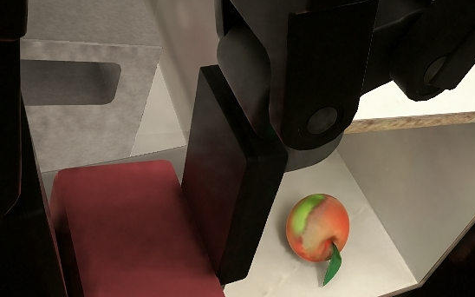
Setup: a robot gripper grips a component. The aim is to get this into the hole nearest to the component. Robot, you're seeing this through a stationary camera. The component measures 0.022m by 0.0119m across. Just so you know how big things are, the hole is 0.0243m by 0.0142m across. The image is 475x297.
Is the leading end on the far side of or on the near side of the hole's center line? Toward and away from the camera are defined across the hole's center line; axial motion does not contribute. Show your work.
Leading end at x=111, y=180, hole at x=66, y=83
Gap along the axis ≈ 36.6 mm
Pushed straight in, it lands at x=80, y=64
Its miss has a component of 16.0 px to the near side
Scale that way ≈ 3.14 px/mm
Offset = 16.0 / 3.14 = 5.1 mm
So: near side

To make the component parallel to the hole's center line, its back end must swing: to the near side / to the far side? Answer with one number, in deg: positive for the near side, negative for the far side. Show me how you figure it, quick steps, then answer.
If it were straight, the component would be seen about 52° from end-on
It's seen about 51° from end-on
Its back end leans 52 - 51 = 1° to the near side, so its leading end points to the far side
So: -1

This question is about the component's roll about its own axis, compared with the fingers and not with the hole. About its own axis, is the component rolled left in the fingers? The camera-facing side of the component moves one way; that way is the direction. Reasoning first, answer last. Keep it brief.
Across its leading end, its midline runs from x=50, y=186 to x=164, y=174
Square in the fingers, that would run from x=50, y=194 to x=166, y=167
So it's rolled about 11° right
So: no

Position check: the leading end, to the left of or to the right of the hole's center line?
right

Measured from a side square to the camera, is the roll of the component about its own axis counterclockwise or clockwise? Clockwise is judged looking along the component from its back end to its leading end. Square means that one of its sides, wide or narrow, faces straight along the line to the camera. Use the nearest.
clockwise

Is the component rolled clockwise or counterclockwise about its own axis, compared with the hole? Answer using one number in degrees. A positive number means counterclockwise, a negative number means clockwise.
0

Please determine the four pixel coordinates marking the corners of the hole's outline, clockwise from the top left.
x=9, y=58, x=123, y=62, x=112, y=104, x=4, y=106

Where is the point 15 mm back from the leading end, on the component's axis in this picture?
x=129, y=242

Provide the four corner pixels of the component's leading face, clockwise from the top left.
x=54, y=165, x=171, y=155, x=158, y=192, x=46, y=207

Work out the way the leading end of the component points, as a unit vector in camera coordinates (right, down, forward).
[-0.48, -0.64, 0.59]

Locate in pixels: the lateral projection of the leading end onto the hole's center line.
x=93, y=201
